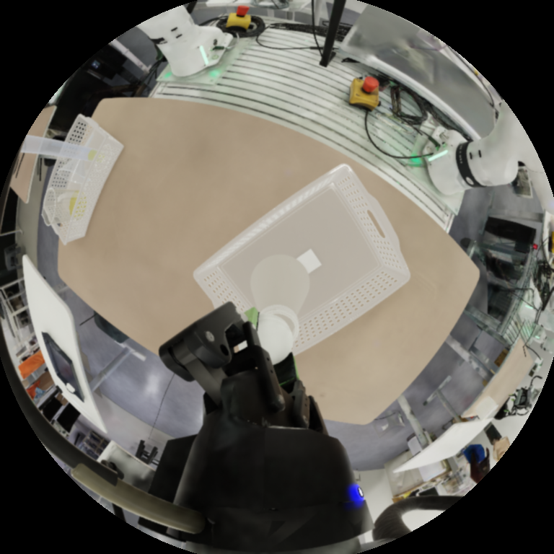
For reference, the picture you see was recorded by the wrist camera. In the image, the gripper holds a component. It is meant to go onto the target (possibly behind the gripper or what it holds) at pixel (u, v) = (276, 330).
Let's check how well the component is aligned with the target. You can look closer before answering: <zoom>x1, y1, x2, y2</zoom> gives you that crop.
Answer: <zoom>190, 280, 310, 400</zoom>
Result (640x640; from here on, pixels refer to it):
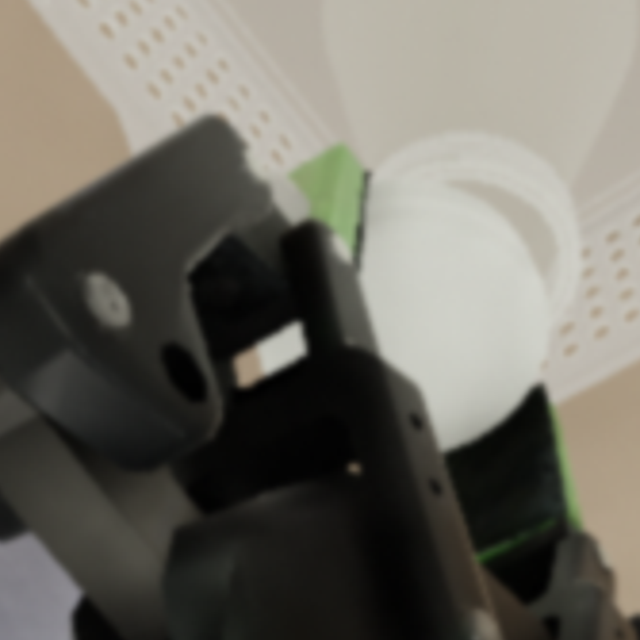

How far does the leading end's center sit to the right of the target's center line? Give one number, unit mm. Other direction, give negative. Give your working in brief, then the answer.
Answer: Leading end at (399, 307), target at (463, 267)
Gap along the axis ≈ 8.2 mm
Pushed straight on, it lands at (402, 284)
Its miss has a component of 57.7 px left
Scale that way ≈ 5.18 px/mm
Offset = 57.7 / 5.18 = 11.1 mm
=> -11.1

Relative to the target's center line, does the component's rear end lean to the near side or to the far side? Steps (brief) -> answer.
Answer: If it were straight, the component would be seen about 34° from end-on
It's seen about 28° from end-on
Its rear end leans 34 - 28 = 6° to the near side, so its leading end points to the far side
=> near side

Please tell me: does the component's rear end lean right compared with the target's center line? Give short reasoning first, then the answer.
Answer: Leading end at (399, 307)
10 mm back along its center line: (403, 332)
If it were straight, that would be at (394, 337)
The difference has a component of 9.0 px right
At about 5.58 px/mm, that's 9.0 / 5.58 = 1.6 mm
Its rear end leans asin(1.6 / 10) = 9° that way, so its leading end points left
=> yes

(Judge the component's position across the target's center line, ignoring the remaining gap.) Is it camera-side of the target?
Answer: No.

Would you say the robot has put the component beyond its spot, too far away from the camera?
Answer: Yes

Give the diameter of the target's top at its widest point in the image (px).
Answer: 237

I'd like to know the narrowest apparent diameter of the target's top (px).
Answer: 198

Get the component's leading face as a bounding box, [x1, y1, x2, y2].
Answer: [258, 177, 537, 423]

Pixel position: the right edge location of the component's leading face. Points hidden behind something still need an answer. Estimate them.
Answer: (536, 312)

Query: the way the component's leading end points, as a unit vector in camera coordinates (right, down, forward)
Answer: [-0.14, -0.17, 0.98]

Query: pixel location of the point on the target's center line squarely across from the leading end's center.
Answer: (461, 289)
